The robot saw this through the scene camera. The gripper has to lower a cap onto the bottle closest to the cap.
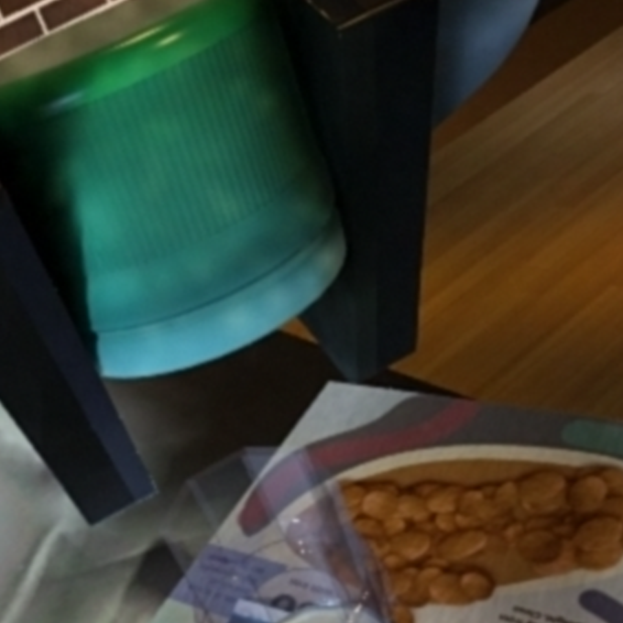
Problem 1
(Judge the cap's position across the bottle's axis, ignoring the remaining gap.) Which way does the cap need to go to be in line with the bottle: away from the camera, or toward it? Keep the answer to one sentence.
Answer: It needs to go away from the camera.

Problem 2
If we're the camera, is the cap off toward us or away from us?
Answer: toward us

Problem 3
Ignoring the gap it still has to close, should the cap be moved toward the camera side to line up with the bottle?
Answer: No

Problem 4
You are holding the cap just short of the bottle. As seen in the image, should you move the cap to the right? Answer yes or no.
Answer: No

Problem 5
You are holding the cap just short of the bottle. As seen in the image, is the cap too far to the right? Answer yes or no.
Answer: Yes

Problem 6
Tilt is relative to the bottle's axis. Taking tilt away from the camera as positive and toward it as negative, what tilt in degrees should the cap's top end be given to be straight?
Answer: -3°

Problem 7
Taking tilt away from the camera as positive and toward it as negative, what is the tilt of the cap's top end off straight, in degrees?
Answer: +3°

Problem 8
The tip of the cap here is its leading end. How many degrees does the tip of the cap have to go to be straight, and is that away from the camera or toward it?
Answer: 3°, away from the camera
